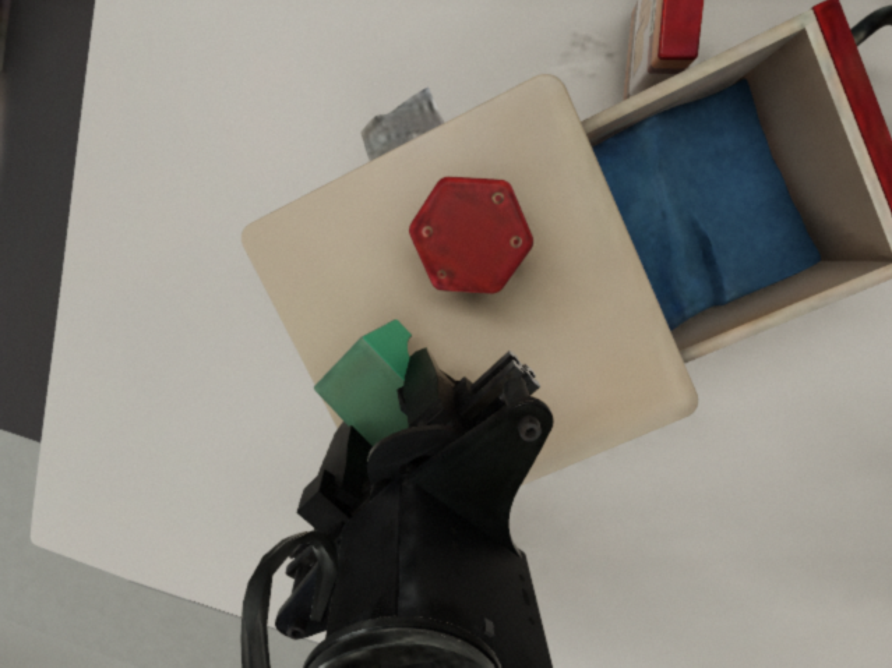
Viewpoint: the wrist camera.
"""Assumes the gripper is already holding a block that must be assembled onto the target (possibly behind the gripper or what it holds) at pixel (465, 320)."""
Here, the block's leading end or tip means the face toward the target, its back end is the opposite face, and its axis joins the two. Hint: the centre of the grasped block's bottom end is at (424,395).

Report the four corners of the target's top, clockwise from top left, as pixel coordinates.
(234,230), (556,63), (708,414), (387,541)
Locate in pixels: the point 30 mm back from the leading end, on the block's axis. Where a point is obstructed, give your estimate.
(396,425)
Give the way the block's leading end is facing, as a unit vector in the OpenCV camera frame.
[0.29, -0.24, 0.93]
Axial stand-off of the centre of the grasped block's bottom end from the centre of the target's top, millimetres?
Hard to tell from nearly end-on: probably 11 to 35 mm. A side view would help.
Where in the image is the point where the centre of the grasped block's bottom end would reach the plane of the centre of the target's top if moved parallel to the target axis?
(431,384)
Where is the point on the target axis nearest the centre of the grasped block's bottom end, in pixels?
(461,325)
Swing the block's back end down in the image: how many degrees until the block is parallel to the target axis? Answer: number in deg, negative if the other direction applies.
-7
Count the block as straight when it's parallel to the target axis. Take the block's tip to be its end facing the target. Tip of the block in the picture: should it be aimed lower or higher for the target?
lower
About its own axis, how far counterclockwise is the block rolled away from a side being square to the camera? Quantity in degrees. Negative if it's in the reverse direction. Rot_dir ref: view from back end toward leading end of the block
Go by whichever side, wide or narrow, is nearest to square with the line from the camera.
-4
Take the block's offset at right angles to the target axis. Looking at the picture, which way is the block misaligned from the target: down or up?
Down
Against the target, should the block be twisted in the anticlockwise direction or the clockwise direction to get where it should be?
clockwise
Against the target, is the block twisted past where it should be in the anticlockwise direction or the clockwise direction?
anticlockwise
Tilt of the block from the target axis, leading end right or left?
Right
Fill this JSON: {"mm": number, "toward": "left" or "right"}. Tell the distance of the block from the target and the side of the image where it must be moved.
{"mm": 14.6, "toward": "right"}
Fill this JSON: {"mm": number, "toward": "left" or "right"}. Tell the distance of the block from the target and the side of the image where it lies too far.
{"mm": 14.6, "toward": "left"}
